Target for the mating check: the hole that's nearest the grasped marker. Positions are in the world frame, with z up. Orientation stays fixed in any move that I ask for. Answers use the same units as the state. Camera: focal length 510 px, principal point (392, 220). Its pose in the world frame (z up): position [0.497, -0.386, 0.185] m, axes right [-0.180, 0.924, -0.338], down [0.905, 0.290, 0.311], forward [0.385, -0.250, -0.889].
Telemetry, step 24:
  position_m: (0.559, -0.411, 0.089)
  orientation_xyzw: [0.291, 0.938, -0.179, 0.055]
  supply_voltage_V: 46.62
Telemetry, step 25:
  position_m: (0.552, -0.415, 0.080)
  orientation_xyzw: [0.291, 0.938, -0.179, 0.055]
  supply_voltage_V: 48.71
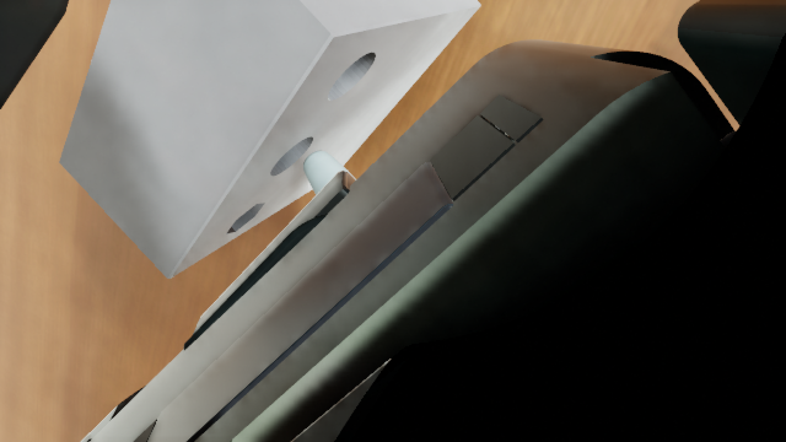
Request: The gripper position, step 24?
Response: (0.559, -0.411, 0.089)
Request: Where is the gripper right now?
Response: (0.552, -0.415, 0.080)
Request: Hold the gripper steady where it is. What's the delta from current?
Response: (0.000, 0.000, 0.000)
